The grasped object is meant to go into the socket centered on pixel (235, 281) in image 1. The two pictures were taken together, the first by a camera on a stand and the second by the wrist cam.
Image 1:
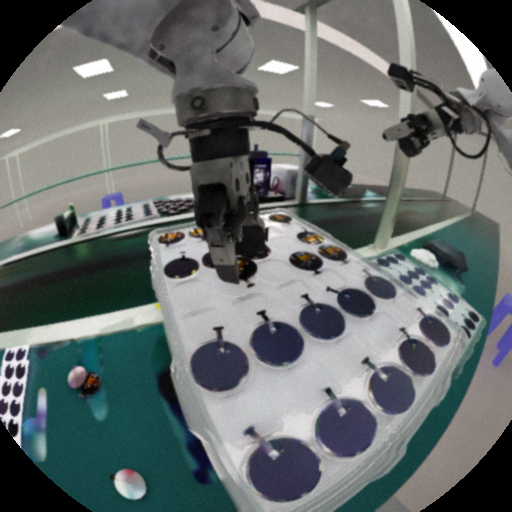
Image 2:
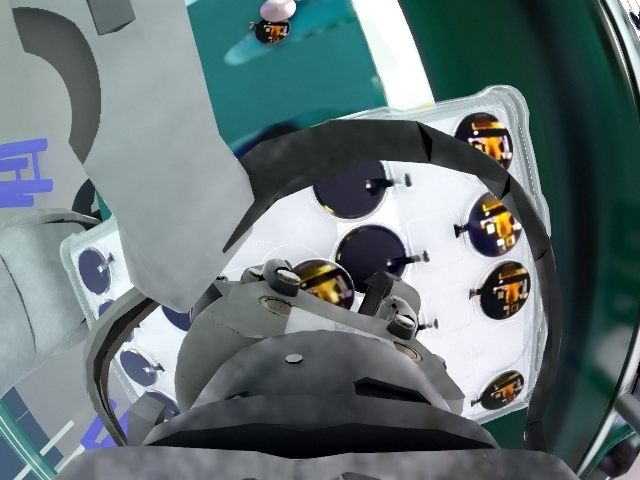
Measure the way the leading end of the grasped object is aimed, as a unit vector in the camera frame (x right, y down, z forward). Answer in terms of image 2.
[0.11, -0.23, 0.97]

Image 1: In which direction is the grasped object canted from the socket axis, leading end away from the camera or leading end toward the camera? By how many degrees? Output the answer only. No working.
1° away

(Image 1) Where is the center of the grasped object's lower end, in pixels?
(237, 269)

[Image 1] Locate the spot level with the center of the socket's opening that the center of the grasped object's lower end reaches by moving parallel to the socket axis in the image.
(237, 272)

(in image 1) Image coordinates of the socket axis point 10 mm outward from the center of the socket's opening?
(234, 274)

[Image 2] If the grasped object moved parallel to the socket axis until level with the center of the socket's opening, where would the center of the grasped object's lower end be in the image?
(319, 289)

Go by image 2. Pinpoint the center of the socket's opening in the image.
(293, 281)

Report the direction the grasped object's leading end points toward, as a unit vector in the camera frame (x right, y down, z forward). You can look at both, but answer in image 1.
[-0.06, 0.84, 0.54]

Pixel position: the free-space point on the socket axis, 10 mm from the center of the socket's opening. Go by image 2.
(290, 287)

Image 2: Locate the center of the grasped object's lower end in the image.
(318, 292)

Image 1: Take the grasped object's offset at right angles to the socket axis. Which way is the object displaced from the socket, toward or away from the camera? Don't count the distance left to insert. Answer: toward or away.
away

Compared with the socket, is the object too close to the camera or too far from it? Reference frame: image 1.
Too far
